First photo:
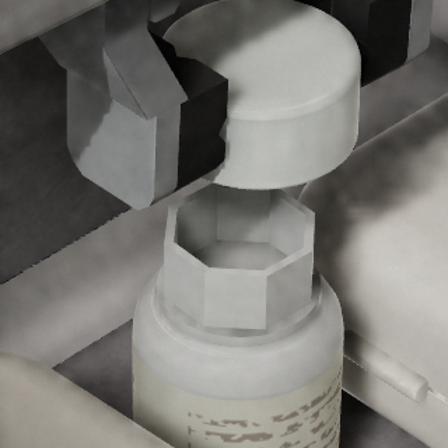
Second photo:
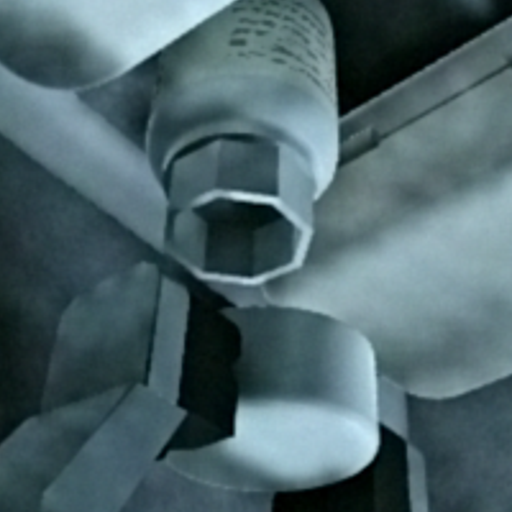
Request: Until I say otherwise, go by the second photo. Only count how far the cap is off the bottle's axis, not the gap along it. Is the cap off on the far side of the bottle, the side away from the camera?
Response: No
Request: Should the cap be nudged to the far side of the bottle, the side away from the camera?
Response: Yes
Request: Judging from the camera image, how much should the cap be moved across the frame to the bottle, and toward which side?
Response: 5.3 mm toward the left
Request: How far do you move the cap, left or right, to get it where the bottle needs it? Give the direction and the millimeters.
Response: 5.3 mm left
